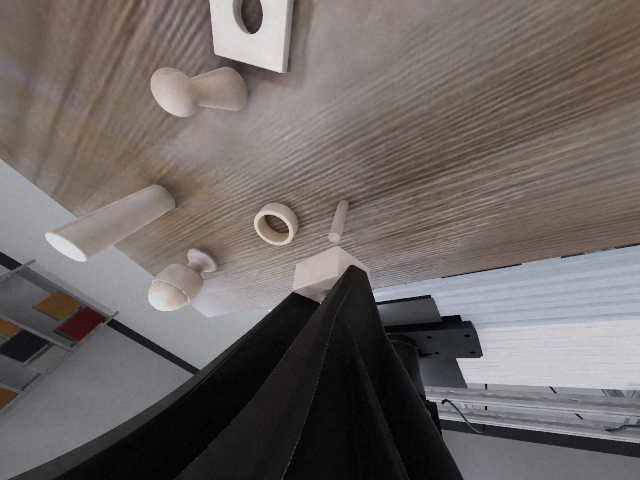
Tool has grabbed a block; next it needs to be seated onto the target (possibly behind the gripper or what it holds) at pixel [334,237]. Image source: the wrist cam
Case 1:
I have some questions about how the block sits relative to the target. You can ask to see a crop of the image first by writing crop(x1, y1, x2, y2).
crop(270, 200, 410, 340)
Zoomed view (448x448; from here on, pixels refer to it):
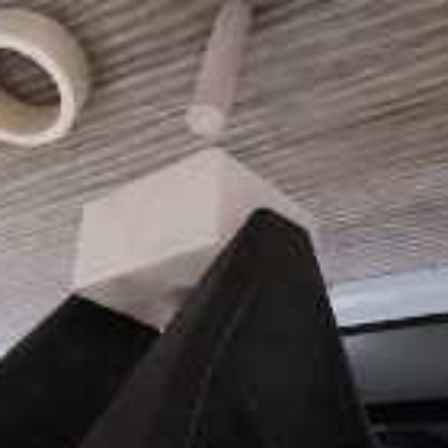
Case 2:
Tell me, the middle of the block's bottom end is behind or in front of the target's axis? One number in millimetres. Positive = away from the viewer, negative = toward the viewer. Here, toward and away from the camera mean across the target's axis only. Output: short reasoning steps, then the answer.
Leading end at [200, 212], target at [205, 121]
Gap along the axis ≈ 32.1 mm
Pushed straight on, it lands at [227, 104]
Its miss has a component of 22.4 px toward the viewer
Scale that way ≈ 3.73 px/mm
Offset = 22.4 / 3.73 = 6.0 mm
Answer: -6.0
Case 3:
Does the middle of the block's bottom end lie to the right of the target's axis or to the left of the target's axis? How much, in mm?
Right, 3.6 mm
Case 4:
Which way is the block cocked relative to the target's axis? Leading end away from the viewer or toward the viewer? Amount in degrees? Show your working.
If it were straight, the block would be seen about 46° from end-on
It's seen about 61° from end-on
Its tail end leans 61 - 46 = 15° away from the viewer, so its leading end points toward the viewer
Answer: Toward, 15°
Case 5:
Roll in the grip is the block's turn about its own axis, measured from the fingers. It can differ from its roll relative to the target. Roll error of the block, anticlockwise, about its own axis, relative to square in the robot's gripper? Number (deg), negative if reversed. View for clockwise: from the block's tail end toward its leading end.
0
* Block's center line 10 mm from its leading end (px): [198, 267]
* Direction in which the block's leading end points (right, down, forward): [0.06, -0.81, 0.59]
